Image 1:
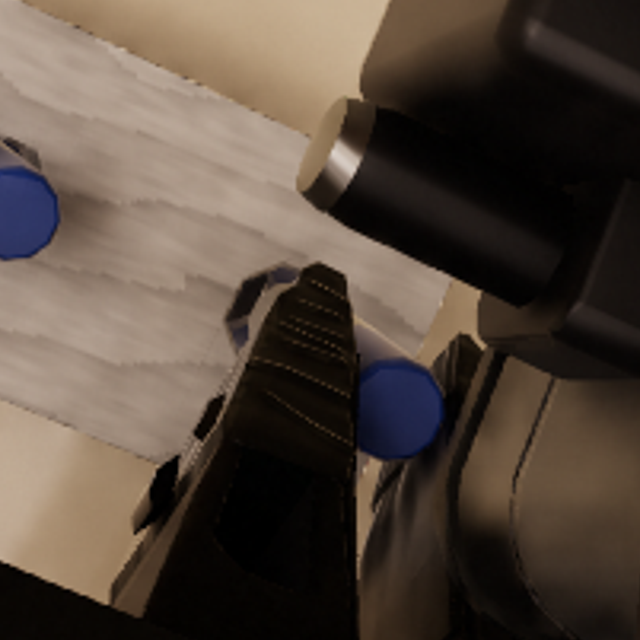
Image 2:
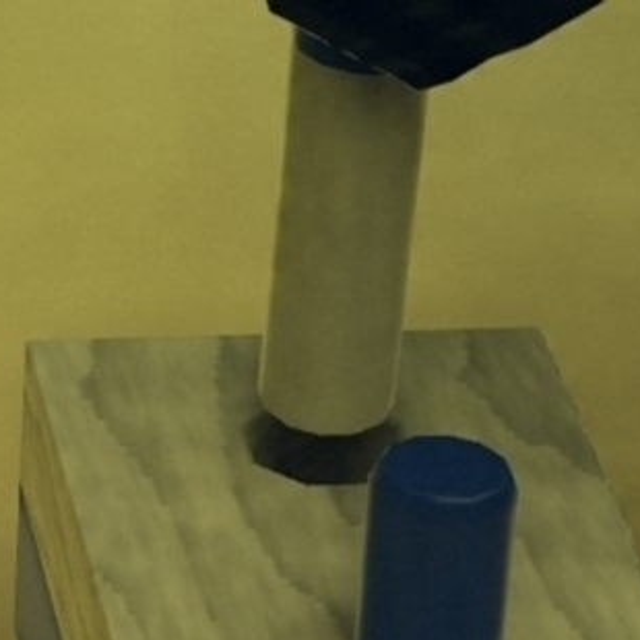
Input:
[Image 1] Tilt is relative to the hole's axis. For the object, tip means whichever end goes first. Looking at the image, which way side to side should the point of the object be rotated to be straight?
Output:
Left
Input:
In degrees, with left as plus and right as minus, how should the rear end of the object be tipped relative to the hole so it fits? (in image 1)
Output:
-3.1°
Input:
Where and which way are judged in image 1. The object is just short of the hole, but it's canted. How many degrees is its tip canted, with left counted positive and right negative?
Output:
-3.1°
